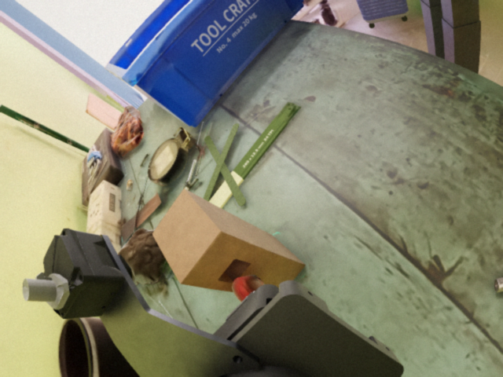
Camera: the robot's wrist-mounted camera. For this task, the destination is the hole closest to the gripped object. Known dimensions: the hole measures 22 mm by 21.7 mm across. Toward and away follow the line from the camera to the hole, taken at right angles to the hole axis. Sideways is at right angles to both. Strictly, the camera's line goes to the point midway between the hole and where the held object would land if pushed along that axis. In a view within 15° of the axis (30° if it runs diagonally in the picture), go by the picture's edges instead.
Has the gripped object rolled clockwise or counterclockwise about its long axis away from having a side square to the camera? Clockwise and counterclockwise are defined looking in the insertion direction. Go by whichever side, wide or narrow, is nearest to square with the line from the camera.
Counterclockwise
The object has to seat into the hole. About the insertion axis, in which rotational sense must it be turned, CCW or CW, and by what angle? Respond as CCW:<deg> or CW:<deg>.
CW:12
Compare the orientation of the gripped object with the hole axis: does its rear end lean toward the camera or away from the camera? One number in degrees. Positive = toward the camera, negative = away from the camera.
-9
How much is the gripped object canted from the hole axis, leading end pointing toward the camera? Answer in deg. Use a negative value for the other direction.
9
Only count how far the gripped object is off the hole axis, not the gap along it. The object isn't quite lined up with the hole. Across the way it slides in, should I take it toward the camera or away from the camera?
toward
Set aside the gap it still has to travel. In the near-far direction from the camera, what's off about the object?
It's too far from the camera.
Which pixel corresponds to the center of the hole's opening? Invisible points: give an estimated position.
[234, 271]
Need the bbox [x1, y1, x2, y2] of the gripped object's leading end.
[230, 273, 249, 284]
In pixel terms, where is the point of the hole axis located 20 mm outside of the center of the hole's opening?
[249, 289]
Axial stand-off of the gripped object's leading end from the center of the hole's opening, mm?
4 mm
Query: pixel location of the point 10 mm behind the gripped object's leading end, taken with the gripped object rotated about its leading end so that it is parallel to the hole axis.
[247, 287]
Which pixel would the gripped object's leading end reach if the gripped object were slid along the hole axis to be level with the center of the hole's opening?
[237, 275]
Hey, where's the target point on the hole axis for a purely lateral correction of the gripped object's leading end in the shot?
[237, 275]
